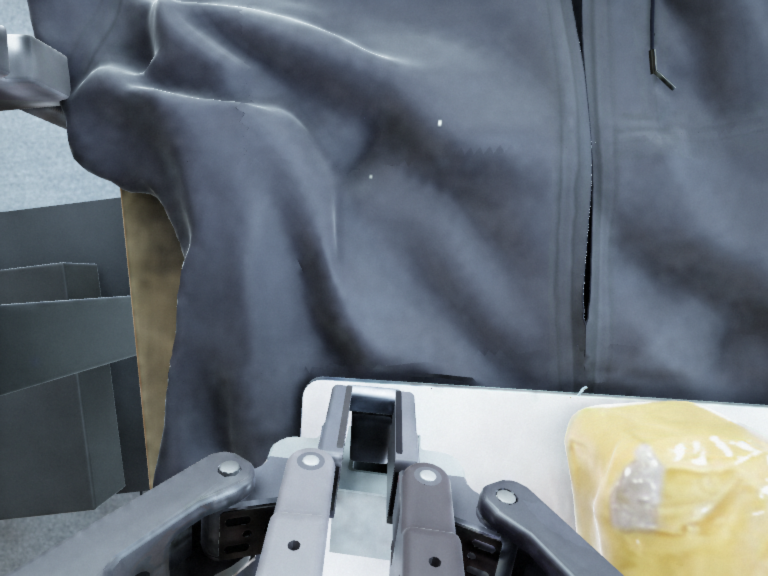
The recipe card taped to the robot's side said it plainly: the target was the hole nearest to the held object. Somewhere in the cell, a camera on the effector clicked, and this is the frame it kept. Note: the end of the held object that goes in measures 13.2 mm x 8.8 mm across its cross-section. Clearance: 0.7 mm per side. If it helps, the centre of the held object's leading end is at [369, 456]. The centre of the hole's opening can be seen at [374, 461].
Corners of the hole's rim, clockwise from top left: [355, 449], [397, 454], [395, 474], [351, 469]
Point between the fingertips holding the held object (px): [370, 414]
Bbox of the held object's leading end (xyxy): [348, 446, 388, 466]
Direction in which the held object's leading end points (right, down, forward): [-0.08, 0.94, 0.34]
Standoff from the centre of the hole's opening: 2.1 mm
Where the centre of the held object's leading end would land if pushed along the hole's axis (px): [368, 461]
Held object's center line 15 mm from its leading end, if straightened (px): [372, 419]
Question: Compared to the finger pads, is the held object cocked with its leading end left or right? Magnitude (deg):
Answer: 3 deg right
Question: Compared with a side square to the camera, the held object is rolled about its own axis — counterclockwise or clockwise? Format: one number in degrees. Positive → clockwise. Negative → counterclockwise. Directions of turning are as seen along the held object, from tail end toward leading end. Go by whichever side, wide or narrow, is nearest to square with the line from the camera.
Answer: 0
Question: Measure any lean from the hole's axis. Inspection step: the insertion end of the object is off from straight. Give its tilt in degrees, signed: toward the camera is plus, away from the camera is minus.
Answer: 2°
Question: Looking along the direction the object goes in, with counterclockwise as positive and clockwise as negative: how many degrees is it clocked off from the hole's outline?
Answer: 3°
